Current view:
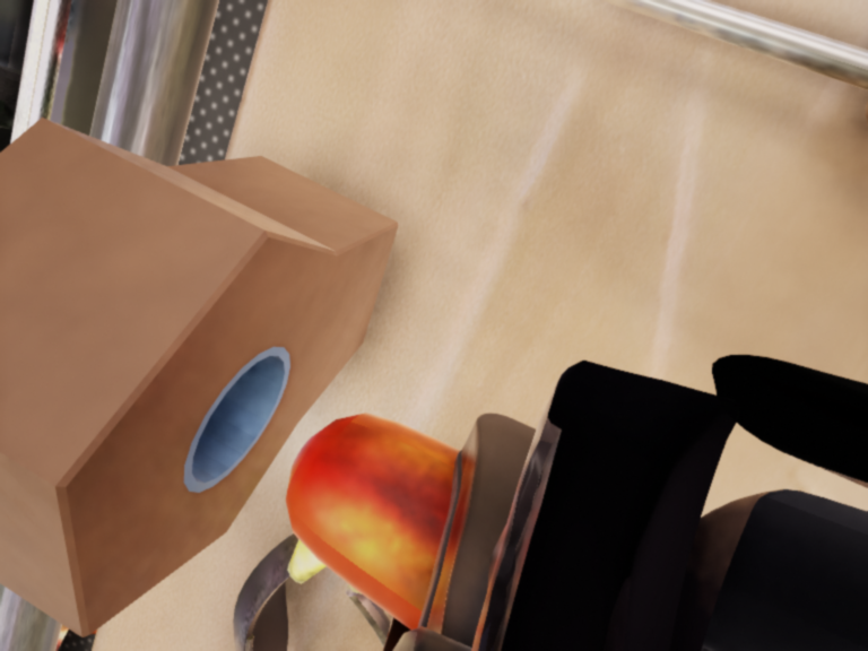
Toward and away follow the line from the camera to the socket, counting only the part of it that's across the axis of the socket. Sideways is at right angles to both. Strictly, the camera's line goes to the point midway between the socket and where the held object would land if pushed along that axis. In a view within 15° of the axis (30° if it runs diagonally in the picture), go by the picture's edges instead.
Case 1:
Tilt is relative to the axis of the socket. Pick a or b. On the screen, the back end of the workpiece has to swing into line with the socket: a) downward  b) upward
b

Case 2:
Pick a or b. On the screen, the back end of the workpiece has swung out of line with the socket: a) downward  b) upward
a

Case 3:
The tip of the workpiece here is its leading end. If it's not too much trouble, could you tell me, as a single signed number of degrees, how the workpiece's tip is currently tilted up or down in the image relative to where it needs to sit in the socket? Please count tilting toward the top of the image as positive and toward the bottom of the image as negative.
+1.7°

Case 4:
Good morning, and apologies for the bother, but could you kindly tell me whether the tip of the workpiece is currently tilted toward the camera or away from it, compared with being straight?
Away

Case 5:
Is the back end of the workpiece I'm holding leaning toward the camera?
Yes.

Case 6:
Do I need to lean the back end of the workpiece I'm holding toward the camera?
No.

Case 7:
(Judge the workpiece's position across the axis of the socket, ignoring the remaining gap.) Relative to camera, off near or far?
Near

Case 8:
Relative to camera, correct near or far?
Far

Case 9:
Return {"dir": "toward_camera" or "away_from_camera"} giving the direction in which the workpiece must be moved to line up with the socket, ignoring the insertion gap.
{"dir": "away_from_camera"}
